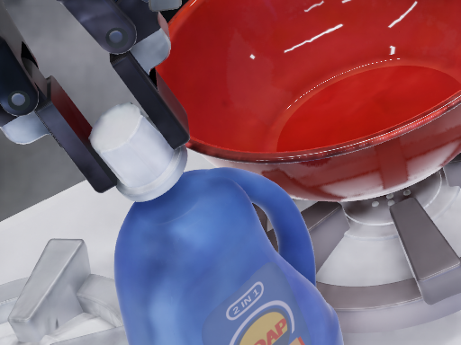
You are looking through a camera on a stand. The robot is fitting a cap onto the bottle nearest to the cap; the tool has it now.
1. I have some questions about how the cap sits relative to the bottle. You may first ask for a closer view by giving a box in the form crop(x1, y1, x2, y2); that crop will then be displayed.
crop(40, 20, 270, 250)
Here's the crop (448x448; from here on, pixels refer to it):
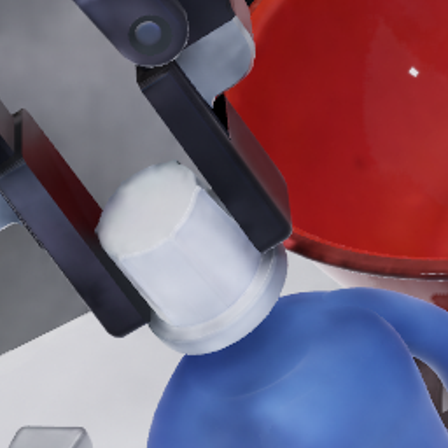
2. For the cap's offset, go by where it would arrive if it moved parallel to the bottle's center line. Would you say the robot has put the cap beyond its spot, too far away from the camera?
Yes
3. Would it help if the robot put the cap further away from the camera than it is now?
No
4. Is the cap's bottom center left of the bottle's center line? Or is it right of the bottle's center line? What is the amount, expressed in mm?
0 mm
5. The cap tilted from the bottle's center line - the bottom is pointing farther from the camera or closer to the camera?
Farther
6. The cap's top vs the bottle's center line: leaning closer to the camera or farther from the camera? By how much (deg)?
Closer, 7°
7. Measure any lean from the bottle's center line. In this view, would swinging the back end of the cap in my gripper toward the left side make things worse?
Yes
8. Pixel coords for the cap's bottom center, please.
[222, 291]
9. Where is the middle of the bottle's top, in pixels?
[250, 348]
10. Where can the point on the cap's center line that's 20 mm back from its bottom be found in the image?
[158, 221]
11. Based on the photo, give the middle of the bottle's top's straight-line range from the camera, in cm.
55.1 cm
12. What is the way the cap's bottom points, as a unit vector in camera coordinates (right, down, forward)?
[0.49, 0.57, 0.66]
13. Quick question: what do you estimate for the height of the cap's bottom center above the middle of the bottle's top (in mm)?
11 mm
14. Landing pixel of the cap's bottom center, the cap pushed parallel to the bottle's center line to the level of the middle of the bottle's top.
[245, 342]
